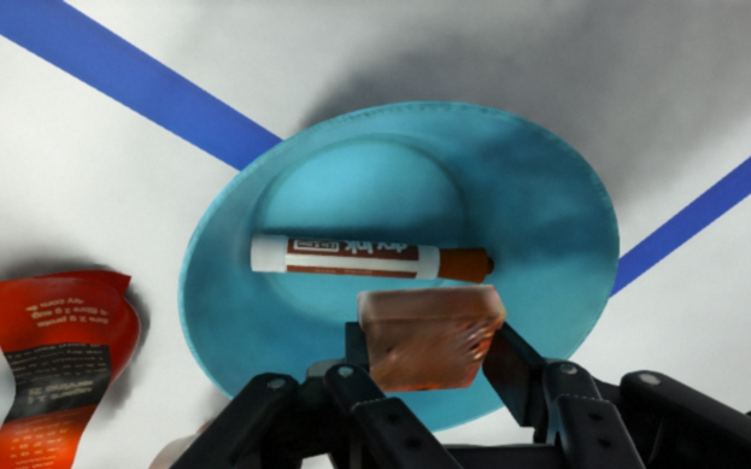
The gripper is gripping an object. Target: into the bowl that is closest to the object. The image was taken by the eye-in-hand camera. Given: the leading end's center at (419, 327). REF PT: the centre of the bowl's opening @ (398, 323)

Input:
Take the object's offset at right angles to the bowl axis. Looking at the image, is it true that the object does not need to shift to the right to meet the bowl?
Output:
Yes
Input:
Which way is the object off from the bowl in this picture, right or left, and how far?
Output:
Right, 7.8 mm
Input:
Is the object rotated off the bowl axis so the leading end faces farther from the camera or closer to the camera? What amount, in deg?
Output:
Closer, 1°
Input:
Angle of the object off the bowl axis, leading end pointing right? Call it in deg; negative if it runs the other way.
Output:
2
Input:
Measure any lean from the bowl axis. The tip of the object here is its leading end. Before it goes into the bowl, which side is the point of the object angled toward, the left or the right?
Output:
It's angled toward the right.
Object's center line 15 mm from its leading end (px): (427, 357)
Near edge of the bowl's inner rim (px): (338, 125)
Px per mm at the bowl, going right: 2.4
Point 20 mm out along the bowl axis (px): (408, 360)
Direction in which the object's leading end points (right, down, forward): [-0.05, -0.67, 0.74]
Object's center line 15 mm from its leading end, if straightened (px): (428, 356)
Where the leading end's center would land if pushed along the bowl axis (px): (416, 315)
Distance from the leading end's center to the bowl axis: 8.0 mm
